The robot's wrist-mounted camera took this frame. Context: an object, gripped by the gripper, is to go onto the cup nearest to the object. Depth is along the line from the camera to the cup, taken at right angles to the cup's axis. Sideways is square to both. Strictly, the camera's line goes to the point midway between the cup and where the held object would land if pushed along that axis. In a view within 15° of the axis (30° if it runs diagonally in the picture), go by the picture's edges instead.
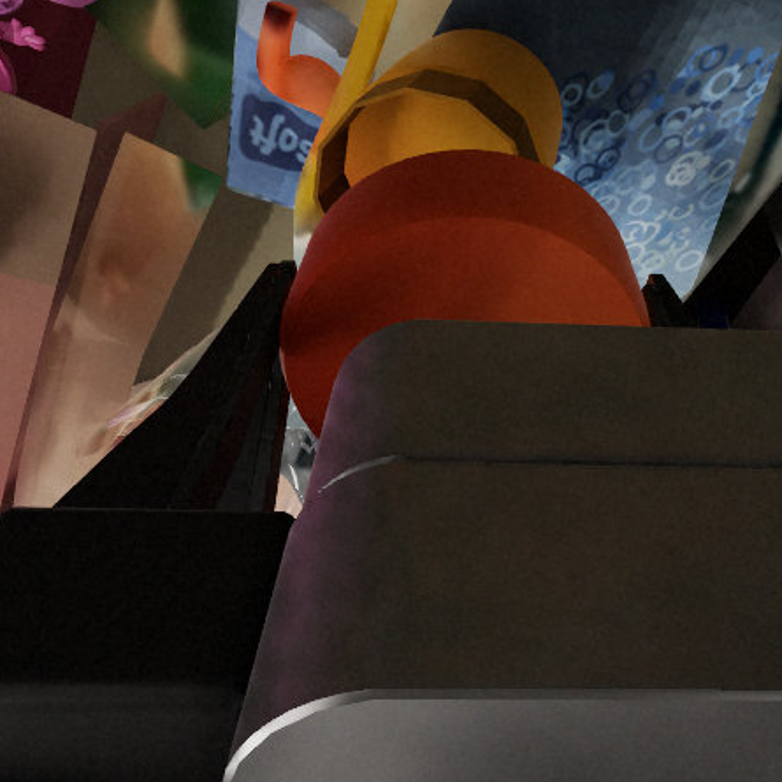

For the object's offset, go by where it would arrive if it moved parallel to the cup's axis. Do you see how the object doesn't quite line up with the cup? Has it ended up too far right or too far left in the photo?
It's ended up too far right.

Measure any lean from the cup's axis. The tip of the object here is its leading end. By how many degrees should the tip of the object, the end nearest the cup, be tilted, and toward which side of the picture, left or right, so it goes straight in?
12° to the right

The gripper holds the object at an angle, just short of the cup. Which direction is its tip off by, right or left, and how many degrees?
Left, 12 degrees
